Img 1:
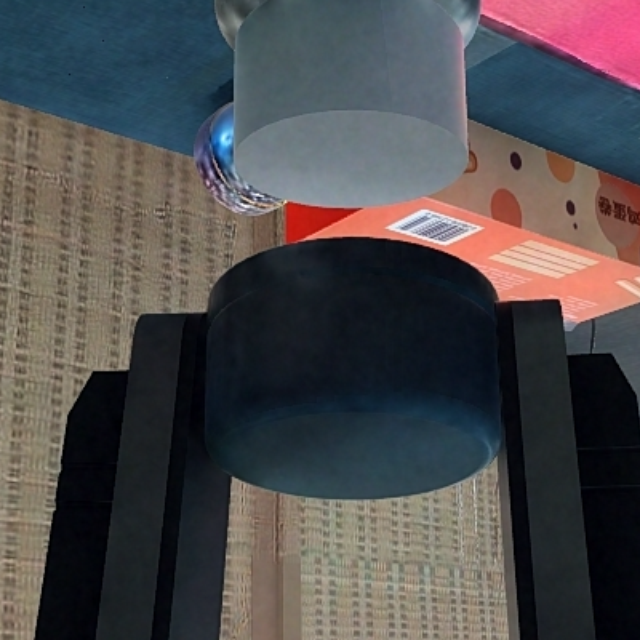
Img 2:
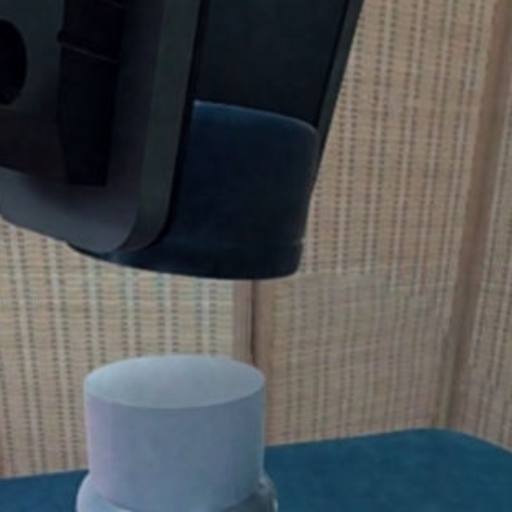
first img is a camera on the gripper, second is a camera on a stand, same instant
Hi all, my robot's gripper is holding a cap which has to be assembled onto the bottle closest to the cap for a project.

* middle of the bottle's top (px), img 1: [351, 164]
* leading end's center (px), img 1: [354, 306]
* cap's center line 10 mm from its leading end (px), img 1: [354, 391]
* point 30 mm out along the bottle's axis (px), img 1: [355, 419]
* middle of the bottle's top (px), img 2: [174, 376]
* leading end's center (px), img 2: [182, 255]
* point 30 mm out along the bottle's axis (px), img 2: [171, 161]
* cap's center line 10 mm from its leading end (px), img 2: [191, 178]
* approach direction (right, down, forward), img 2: [0.01, 0.96, 0.27]
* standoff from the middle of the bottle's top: 17.8 mm
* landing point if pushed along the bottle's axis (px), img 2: [183, 378]
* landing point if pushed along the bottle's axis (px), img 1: [352, 158]
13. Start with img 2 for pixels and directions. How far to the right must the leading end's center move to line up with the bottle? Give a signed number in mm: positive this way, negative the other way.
-1.3
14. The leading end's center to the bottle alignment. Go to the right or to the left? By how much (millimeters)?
1.3 mm left
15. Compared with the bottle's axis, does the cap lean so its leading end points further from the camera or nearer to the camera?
further
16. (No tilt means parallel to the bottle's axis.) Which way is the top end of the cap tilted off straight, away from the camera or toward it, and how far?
Toward the camera, 5 degrees
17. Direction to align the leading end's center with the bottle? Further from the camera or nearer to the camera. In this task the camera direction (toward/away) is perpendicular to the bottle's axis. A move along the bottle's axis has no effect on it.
further
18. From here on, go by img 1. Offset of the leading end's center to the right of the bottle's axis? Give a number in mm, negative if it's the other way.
0.1
